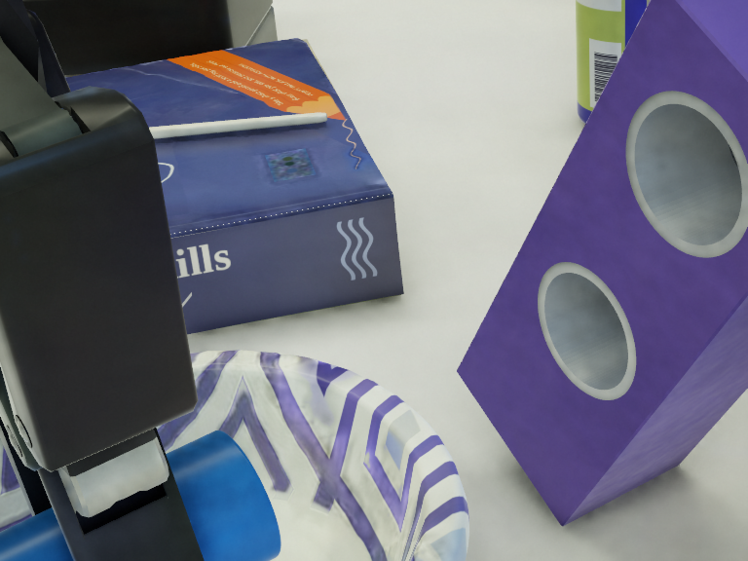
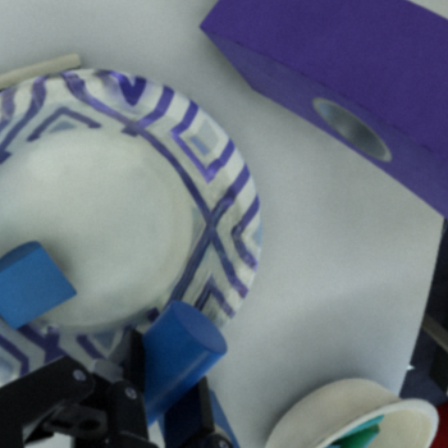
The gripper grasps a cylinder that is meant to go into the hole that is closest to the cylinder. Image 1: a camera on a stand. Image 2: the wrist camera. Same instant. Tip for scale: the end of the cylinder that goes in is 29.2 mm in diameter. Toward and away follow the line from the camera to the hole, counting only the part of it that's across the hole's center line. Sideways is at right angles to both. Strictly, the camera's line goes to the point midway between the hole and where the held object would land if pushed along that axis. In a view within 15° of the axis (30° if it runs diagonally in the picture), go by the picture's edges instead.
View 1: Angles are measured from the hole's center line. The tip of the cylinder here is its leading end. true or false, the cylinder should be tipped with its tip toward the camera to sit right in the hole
false
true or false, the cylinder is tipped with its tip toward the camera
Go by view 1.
true
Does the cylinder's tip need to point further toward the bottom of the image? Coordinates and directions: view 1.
Yes
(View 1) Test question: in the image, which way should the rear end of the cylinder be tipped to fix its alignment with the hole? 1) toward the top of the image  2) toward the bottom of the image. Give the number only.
1
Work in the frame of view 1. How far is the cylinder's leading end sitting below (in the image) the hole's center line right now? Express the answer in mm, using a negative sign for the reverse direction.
2.0
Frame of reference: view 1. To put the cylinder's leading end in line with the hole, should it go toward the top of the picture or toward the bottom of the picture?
Up
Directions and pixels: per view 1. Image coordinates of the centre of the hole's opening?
(584, 331)
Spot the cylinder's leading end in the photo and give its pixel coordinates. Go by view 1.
(247, 492)
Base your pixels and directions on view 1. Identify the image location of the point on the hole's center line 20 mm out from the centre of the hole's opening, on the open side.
(519, 360)
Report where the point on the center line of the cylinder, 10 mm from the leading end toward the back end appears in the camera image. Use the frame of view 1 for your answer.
(204, 514)
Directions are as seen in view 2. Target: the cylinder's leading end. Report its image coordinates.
(200, 326)
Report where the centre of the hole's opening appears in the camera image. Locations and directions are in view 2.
(351, 129)
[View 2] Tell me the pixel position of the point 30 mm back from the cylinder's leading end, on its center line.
(153, 375)
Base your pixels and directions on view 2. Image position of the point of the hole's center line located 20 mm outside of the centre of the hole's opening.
(320, 172)
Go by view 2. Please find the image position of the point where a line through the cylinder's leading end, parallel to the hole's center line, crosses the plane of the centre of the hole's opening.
(350, 130)
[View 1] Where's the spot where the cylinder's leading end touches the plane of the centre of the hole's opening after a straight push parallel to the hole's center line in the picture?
(587, 339)
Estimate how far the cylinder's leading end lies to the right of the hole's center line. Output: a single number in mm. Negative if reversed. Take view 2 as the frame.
-0.1
